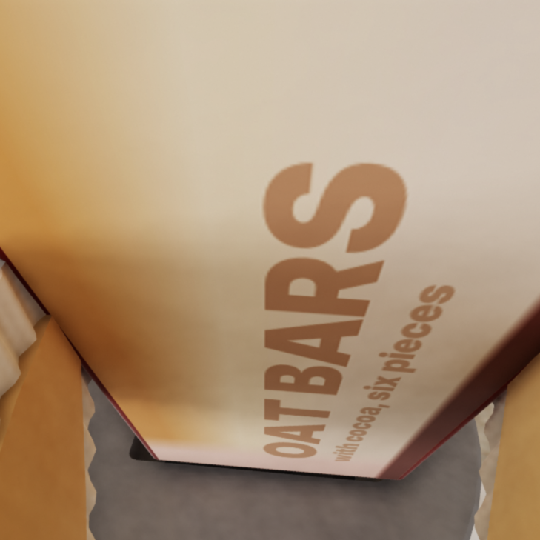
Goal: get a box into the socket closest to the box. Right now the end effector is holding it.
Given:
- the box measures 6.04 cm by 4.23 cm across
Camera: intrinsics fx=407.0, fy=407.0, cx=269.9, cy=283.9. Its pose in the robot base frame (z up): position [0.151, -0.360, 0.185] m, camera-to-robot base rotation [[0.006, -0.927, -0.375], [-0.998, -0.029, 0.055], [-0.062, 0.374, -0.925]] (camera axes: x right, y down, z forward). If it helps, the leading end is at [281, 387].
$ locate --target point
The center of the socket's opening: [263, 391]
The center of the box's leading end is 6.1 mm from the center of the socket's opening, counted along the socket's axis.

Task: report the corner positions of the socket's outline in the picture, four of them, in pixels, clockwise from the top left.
[173, 325], [366, 340], [385, 483], [126, 459]

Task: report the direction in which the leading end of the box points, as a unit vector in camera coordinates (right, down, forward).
[-0.01, 0.61, 0.79]

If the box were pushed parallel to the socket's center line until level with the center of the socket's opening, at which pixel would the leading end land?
[280, 400]

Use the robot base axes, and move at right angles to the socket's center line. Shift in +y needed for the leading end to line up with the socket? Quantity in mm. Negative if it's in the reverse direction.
5.2

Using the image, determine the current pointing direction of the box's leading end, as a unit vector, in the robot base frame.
[-0.86, 0.04, -0.50]

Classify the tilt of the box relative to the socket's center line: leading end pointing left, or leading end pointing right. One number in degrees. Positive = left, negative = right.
0

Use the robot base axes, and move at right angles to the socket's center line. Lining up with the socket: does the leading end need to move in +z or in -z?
-z

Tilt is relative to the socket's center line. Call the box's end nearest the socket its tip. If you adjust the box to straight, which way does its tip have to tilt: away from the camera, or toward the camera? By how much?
Toward the camera, 11 degrees

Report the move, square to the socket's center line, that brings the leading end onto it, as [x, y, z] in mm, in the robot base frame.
[1.0, 5.2, -2.3]

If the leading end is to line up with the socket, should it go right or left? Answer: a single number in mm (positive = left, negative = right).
5.2

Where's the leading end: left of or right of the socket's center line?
right

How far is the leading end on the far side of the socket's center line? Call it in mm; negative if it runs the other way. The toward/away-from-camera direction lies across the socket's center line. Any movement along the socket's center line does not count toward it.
-2.5

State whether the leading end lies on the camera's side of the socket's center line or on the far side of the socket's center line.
camera's side

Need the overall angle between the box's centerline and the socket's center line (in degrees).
11
